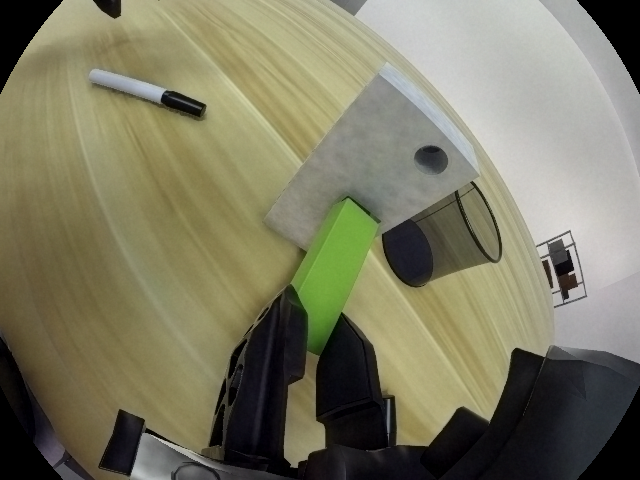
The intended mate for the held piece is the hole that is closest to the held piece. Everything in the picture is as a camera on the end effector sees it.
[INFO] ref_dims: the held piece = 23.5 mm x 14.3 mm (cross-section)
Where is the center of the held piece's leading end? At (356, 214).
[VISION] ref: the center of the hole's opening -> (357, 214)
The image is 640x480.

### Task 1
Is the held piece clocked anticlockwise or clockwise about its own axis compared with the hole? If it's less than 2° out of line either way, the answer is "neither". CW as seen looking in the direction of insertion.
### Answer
Clockwise

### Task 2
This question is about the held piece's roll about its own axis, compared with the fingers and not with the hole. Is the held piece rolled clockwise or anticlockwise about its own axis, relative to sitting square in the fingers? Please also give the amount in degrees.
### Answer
1.6° clockwise

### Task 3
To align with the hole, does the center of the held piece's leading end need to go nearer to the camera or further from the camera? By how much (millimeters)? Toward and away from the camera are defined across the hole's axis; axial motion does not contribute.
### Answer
4.7 mm further

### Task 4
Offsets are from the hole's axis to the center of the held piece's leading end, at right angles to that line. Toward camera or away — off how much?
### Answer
4.7 mm toward the camera.

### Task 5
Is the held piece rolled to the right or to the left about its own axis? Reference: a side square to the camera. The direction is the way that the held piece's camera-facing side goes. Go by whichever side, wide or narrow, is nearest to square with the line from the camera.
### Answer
Right

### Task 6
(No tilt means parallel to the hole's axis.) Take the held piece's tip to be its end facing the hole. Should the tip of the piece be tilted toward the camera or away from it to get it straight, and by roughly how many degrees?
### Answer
Away from the camera, 9.5°

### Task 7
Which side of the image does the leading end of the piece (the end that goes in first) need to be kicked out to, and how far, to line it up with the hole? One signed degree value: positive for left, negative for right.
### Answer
5.1°

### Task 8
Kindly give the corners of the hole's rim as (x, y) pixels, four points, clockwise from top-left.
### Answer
(332, 208), (348, 195), (381, 221), (364, 231)

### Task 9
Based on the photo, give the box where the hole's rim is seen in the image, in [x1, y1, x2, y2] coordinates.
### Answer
[332, 195, 381, 231]

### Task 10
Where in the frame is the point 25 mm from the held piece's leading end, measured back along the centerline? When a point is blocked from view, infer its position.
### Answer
(337, 253)

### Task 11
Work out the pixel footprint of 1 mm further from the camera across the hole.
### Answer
1.2

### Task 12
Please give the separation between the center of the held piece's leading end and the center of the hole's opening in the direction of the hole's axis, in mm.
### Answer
4.5

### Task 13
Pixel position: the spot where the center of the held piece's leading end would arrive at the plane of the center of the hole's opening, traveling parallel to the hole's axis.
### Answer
(358, 209)

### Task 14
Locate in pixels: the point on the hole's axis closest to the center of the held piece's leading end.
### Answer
(355, 220)

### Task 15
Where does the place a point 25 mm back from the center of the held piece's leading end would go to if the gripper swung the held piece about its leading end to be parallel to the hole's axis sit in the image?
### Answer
(343, 251)

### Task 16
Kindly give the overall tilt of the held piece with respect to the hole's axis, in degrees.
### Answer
10.8
